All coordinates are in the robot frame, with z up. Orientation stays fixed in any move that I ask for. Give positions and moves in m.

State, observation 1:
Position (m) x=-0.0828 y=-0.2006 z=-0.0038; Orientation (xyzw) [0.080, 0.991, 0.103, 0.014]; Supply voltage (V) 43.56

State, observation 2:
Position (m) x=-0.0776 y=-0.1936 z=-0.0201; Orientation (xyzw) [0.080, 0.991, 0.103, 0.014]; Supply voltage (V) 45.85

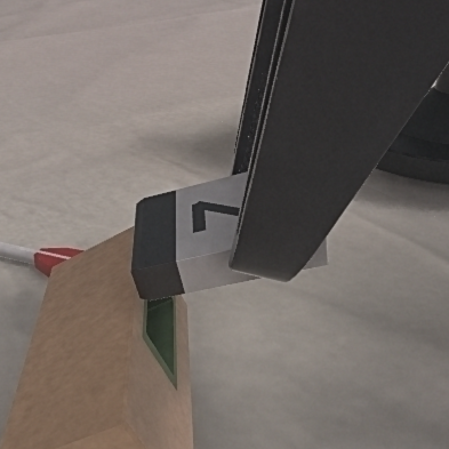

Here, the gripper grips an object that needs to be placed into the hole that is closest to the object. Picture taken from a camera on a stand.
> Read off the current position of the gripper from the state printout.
x=-0.0776 y=-0.1936 z=-0.0201

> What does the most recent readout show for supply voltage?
45.85 V
